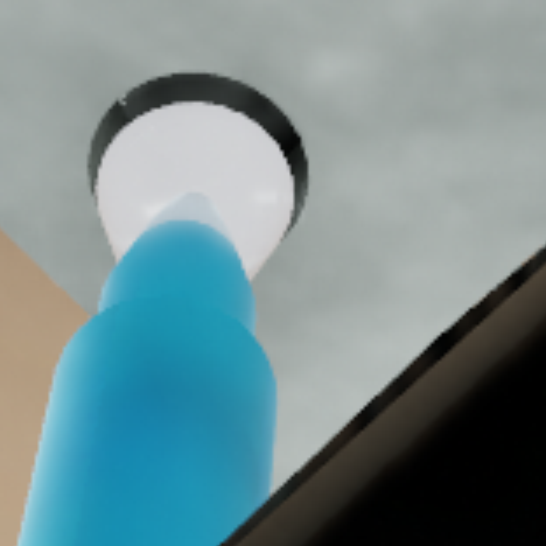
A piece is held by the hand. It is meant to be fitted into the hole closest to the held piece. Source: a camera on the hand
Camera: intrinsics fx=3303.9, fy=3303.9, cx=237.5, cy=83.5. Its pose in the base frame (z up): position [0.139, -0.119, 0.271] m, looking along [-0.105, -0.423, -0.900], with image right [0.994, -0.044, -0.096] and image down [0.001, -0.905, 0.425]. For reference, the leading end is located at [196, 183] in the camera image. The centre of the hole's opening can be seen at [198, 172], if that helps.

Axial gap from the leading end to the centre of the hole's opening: 2.2 mm

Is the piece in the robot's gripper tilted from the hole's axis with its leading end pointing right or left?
Left
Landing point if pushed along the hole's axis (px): [199, 170]

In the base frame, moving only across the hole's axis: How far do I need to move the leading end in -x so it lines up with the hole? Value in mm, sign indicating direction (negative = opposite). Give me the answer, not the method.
0.1

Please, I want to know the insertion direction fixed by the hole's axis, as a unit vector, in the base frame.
[0.00, 0.00, -1.00]
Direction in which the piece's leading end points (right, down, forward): [0.05, -0.38, 0.92]

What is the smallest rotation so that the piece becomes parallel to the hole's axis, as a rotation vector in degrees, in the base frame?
[3, -3, 0]
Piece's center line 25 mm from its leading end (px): [175, 329]
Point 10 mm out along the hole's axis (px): [183, 233]

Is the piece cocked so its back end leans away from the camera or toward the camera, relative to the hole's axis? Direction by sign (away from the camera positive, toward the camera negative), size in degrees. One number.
-4

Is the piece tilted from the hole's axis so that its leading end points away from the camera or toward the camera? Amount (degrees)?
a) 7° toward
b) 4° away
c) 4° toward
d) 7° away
b
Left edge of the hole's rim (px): [89, 147]

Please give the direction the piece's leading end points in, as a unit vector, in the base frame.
[-0.05, -0.05, -1.00]
